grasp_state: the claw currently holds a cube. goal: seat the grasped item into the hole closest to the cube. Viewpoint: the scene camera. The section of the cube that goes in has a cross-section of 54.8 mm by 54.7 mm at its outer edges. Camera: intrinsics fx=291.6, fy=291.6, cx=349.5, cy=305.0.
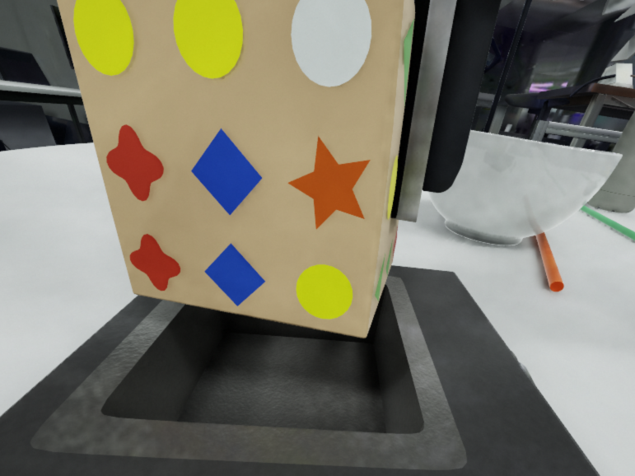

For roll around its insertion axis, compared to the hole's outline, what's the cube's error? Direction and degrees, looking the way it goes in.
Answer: Clockwise 15°
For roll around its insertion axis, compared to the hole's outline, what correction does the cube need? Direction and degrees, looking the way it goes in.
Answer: Counterclockwise 15°
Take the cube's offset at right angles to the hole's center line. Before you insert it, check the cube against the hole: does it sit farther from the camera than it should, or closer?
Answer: Farther
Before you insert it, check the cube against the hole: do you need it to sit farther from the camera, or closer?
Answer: Closer
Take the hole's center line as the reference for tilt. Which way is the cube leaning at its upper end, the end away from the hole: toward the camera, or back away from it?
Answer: Back away from it
